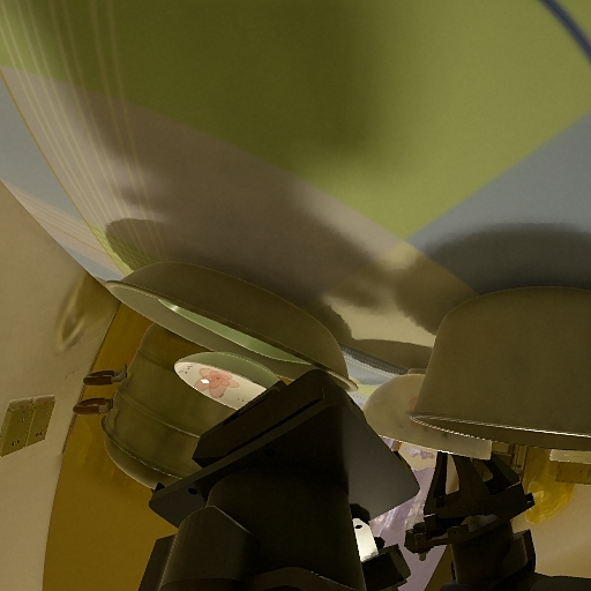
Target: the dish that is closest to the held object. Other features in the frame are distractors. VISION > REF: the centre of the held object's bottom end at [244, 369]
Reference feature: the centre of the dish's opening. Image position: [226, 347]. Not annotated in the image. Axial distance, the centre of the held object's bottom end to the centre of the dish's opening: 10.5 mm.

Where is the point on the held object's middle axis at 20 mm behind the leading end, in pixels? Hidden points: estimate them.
[235, 392]

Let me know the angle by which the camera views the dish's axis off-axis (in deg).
85 degrees

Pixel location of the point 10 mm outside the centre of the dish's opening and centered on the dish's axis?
[222, 359]

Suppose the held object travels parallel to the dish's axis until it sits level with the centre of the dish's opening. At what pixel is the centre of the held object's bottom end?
[249, 356]

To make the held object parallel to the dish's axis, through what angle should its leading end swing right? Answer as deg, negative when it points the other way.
-1

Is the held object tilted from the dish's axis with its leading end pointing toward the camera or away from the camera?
Away
